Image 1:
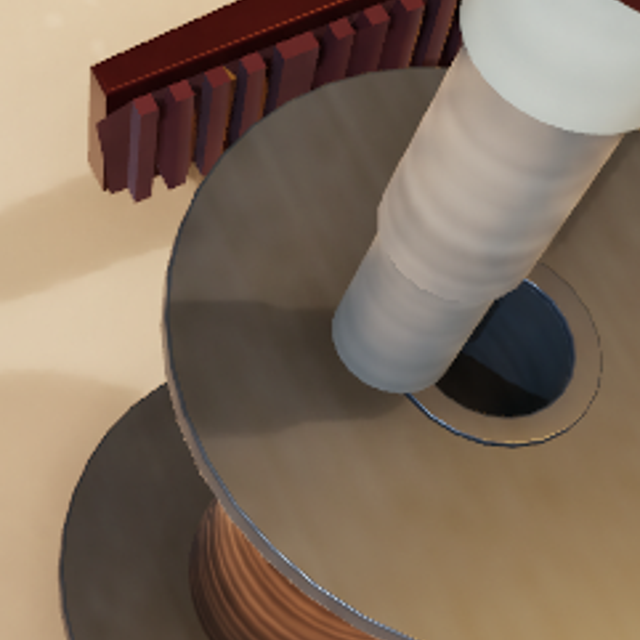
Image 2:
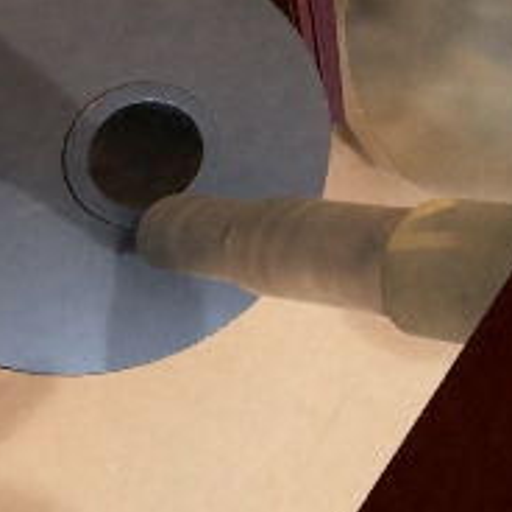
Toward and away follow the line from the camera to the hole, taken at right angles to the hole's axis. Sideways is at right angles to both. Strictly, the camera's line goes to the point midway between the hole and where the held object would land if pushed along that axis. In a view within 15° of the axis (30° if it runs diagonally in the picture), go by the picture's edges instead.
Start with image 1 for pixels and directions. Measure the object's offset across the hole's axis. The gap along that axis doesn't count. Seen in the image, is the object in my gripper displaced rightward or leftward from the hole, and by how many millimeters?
Leftward, 6.7 mm
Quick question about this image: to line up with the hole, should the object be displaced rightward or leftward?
It should be displaced rightward.
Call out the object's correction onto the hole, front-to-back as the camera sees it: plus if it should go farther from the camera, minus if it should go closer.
+7.6 mm
